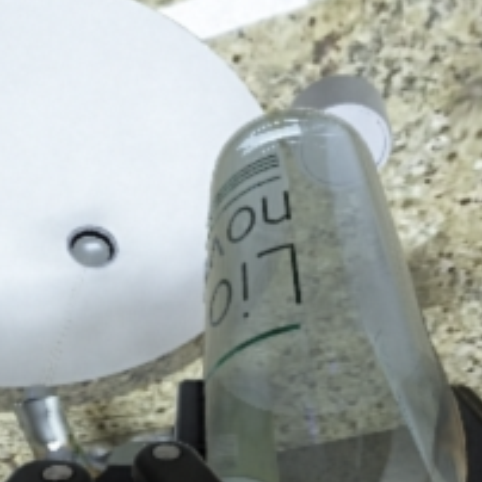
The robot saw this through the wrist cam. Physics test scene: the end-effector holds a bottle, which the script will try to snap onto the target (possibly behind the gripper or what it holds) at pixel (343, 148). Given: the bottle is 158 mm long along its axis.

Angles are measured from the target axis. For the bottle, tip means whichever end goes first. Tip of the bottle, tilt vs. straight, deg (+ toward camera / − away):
5°

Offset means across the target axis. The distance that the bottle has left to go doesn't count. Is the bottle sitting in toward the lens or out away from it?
out

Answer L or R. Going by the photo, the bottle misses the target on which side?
L
